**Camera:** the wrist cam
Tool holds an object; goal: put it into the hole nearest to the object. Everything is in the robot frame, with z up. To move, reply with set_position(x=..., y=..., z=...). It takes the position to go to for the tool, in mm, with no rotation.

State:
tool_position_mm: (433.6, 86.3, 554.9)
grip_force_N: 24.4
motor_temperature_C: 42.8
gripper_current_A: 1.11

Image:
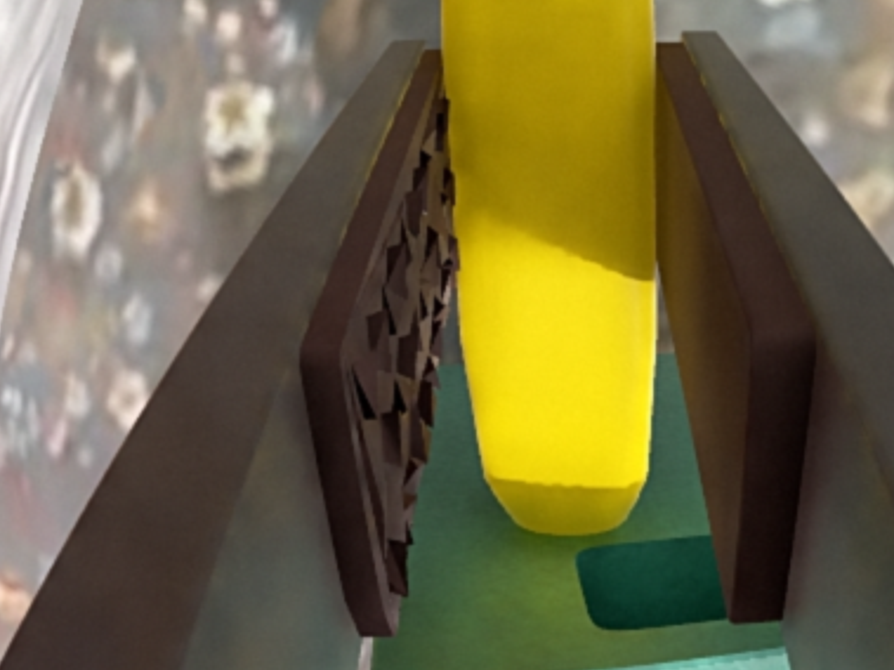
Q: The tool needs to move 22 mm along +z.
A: set_position(x=433.6, y=86.3, z=576.9)
